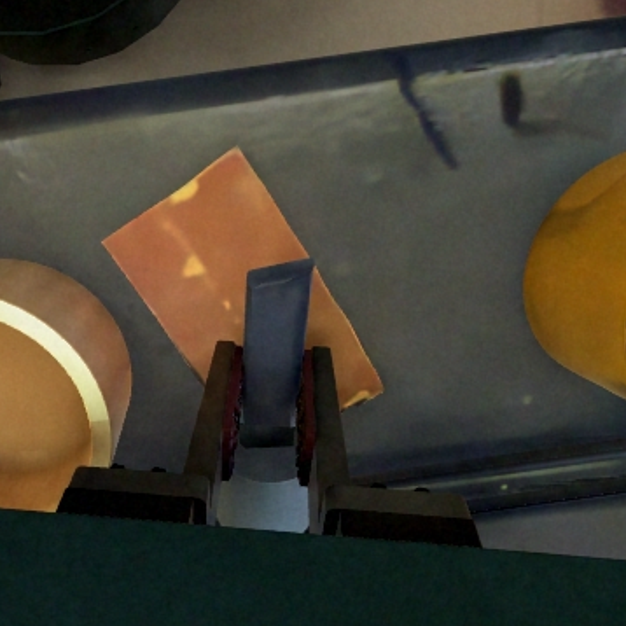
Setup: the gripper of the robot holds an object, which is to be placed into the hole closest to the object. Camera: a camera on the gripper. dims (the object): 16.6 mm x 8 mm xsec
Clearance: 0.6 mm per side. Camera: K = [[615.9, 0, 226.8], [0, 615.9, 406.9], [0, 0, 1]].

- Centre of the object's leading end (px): [267, 421]
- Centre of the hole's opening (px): [268, 435]
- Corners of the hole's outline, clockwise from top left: [237, 425], [295, 422], [299, 446], [239, 448]
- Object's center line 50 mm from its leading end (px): [279, 269]
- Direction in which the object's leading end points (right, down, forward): [-0.02, 0.78, 0.62]
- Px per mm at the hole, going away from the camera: 2.6
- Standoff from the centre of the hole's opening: 3.1 mm
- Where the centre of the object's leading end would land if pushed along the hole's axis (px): [266, 427]
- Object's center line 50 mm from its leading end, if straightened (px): [275, 288]
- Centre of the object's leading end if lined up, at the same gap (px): [268, 429]
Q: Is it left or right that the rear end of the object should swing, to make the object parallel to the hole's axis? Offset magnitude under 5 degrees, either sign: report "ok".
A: ok
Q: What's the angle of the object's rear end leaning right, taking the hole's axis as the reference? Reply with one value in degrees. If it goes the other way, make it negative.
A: 1
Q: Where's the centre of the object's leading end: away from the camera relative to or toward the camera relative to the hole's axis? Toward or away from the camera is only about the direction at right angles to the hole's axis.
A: Away
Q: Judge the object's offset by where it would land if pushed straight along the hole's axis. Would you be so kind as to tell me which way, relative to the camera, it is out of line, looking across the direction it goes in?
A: Away from the camera
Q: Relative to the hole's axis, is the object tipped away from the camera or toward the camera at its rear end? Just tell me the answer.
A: Away
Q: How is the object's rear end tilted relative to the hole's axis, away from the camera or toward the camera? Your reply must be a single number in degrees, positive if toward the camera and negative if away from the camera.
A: -10
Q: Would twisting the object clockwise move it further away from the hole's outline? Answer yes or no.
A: Yes
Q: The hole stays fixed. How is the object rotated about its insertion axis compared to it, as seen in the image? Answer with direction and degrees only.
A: clockwise 8 degrees
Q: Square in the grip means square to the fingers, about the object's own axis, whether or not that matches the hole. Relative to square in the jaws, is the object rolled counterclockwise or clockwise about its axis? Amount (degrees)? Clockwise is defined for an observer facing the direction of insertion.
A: 0 degrees
